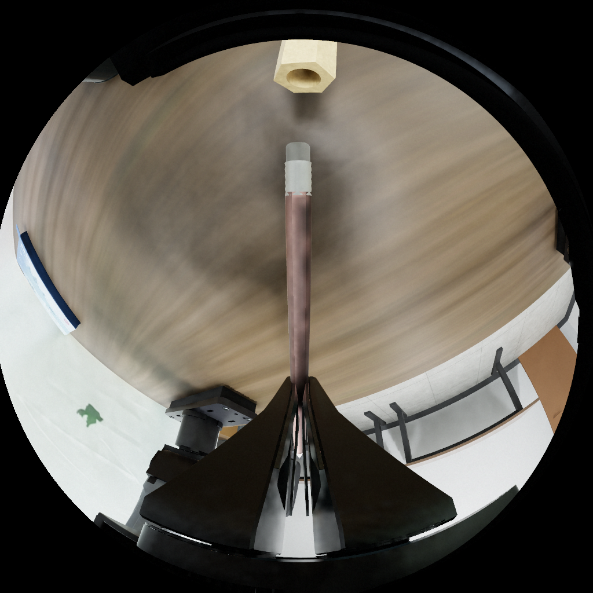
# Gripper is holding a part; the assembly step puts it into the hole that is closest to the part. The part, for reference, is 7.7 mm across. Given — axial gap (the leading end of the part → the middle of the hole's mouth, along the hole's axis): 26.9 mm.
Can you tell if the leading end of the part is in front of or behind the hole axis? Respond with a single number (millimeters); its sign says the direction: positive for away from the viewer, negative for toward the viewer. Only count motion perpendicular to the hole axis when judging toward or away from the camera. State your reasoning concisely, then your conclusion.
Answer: Leading end at [297, 144], hole at [303, 78]
Gap along the axis ≈ 26.9 mm
Pushed straight in, it lands at [305, 78]
Its miss has a component of 0.2 px toward the viewer
Scale that way ≈ 1.72 px/mm
Offset = 0.2 / 1.72 = 0.1 mm
Answer: -0.1

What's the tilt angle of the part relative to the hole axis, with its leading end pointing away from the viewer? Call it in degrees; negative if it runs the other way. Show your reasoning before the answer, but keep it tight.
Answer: Leading end at [297, 144]
50 mm back along its center line: [299, 301]
If it were straight, that would be at [283, 307]
The difference has a component of 5.9 px away from the viewer
At about 1.11 px/mm, that's 5.9 / 1.11 = 5.3 mm
Its back end leans asin(5.3 / 50) = 6° that way, so its leading end points toward the viewer
Answer: -6

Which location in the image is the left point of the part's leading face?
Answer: [285, 144]

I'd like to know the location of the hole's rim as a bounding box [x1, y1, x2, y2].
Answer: [286, 68, 321, 87]

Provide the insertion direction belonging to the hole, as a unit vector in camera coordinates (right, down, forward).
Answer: [0.09, -0.94, -0.32]

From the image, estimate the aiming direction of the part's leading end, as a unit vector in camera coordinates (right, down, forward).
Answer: [-0.01, -0.91, -0.42]

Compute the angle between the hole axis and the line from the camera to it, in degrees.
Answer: 49°

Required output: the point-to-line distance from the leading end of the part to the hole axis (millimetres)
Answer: 0.6 mm

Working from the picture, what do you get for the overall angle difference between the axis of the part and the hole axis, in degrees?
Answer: 9°
